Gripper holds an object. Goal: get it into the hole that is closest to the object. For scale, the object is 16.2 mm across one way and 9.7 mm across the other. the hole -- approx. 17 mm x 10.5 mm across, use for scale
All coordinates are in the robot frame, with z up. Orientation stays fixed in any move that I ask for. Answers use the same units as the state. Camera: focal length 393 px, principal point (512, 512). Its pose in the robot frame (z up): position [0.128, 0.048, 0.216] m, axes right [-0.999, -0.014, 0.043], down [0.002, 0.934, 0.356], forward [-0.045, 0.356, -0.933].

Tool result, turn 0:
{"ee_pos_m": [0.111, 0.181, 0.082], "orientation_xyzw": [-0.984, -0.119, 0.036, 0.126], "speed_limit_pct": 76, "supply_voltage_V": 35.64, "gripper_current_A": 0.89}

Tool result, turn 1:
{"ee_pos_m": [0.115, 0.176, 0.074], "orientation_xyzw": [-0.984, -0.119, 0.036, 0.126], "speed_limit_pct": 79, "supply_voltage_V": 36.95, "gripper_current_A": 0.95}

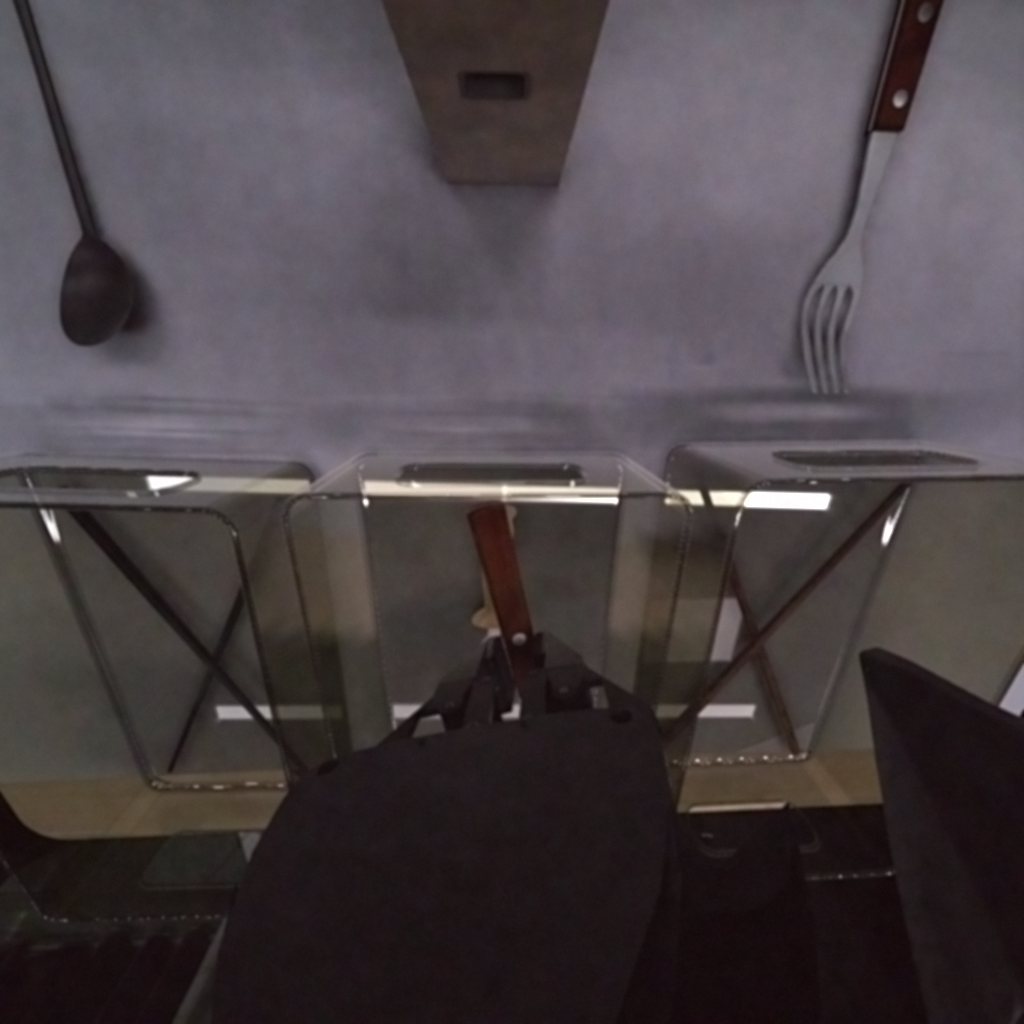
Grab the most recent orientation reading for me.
[-0.984, -0.119, 0.036, 0.126]
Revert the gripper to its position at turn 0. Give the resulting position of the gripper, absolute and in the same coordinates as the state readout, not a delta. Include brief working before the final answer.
Now at [0.115, 0.176, 0.074]
Move by [-0.004, 0.005, 0.008]
x: 0.115 - 0.004 = 0.111
y: 0.176 + 0.005 = 0.181
z: 0.074 + 0.008 = 0.082
So: [0.111, 0.181, 0.082]
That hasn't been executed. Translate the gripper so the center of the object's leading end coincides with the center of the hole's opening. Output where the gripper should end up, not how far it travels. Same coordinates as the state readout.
[0.110, 0.048, 0.079]
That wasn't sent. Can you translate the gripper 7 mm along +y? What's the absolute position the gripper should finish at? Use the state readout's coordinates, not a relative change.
[0.115, 0.183, 0.074]
